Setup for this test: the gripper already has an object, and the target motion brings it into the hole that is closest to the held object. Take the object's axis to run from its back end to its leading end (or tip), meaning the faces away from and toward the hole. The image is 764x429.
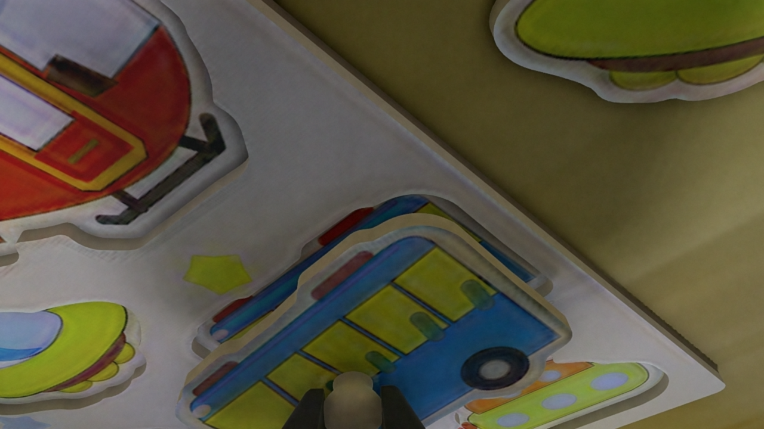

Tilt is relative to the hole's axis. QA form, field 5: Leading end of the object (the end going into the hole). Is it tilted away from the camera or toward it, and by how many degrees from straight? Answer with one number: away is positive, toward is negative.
9°
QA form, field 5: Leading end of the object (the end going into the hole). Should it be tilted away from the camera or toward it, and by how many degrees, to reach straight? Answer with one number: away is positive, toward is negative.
-9°
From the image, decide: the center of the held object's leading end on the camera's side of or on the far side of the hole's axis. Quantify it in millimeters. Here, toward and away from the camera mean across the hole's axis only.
2.6 mm to the camera's side
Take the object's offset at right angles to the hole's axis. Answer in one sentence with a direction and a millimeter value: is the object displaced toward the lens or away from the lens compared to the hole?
It is displaced 2.6 mm toward the lens.
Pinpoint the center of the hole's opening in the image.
(354, 328)
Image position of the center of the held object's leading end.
(355, 374)
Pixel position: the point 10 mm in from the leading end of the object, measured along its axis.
(355, 417)
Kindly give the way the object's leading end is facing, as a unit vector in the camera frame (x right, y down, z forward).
[-0.05, -0.59, 0.81]
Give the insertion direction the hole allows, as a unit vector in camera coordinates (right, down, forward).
[-0.05, -0.71, 0.70]
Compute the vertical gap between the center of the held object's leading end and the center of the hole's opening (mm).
12.7
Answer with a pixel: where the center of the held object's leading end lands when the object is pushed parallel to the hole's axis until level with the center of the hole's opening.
(354, 321)
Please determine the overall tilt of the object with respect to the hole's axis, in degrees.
9
